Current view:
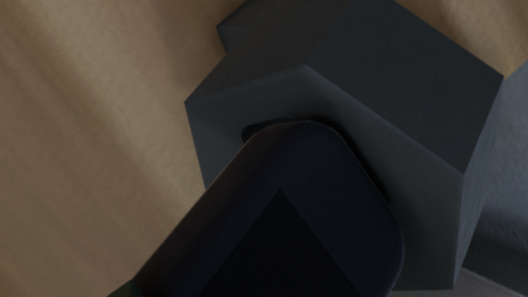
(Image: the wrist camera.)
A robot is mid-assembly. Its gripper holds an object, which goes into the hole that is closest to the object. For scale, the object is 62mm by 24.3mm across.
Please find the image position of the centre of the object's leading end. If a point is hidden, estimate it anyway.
(349, 175)
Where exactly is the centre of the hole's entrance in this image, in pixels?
(316, 196)
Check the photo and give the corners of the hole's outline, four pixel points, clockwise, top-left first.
(233, 129), (296, 113), (398, 262), (333, 266)
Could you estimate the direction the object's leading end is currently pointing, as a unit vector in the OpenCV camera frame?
[0.54, -0.65, 0.53]
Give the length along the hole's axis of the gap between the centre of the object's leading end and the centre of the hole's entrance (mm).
3.7
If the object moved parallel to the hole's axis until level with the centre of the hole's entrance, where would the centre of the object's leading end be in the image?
(353, 167)
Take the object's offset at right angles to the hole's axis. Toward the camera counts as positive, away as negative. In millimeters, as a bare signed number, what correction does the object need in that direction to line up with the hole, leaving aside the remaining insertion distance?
-22.8
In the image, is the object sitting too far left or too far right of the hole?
Right
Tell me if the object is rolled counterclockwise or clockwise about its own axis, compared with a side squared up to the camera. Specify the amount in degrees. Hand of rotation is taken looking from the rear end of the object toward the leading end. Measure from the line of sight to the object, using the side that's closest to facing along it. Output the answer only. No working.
35 degrees clockwise
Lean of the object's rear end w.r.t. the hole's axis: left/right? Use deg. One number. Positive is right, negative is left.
-4
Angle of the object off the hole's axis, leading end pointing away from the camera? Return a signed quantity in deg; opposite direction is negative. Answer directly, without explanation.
-8
